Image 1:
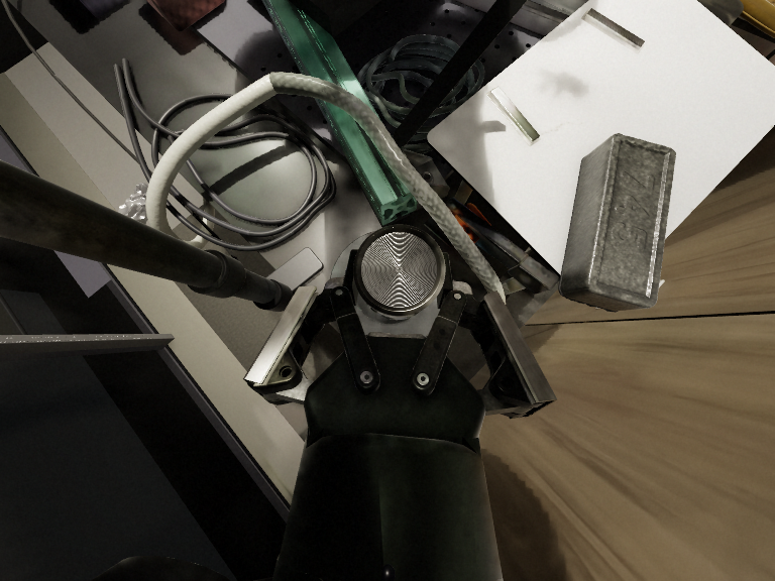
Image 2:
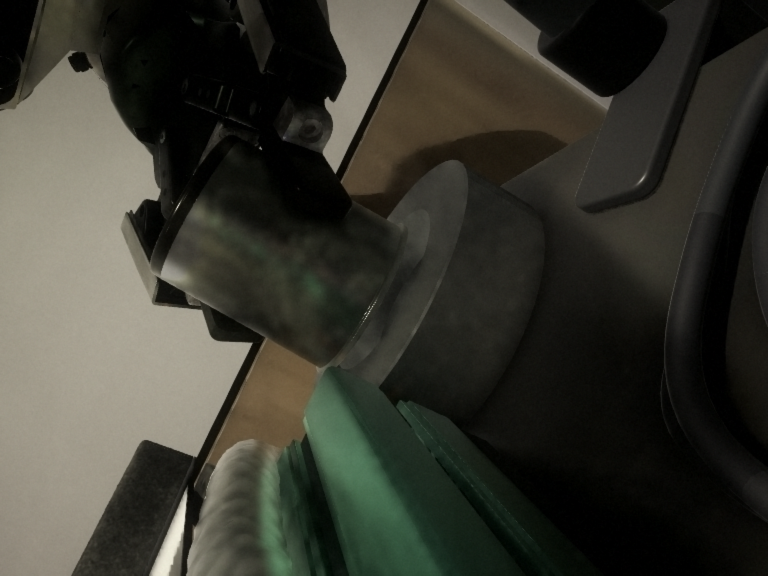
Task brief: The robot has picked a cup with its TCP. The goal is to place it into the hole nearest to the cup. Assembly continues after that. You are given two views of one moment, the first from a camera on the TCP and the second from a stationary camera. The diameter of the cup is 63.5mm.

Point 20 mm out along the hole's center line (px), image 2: (333, 263)
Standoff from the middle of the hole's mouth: 3.6 mm
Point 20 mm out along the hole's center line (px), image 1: (389, 282)
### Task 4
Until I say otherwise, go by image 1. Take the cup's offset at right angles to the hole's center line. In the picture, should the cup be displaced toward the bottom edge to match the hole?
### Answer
Yes
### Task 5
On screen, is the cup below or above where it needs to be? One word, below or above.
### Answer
above
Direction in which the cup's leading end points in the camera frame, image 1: [0.02, 0.09, 1.00]
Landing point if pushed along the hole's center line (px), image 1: (396, 284)
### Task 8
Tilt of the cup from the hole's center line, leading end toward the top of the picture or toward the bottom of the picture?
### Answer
Up
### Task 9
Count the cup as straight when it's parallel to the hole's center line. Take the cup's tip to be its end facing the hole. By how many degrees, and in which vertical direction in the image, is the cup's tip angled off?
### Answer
4.1° up
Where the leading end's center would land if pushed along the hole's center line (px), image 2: (371, 303)
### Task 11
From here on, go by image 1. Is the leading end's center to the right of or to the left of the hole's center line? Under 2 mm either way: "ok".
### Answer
Right
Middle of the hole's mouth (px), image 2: (380, 287)
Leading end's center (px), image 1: (397, 283)
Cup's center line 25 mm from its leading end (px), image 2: (305, 265)
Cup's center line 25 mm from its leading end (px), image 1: (397, 279)
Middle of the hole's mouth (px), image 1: (389, 286)
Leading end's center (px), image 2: (363, 298)
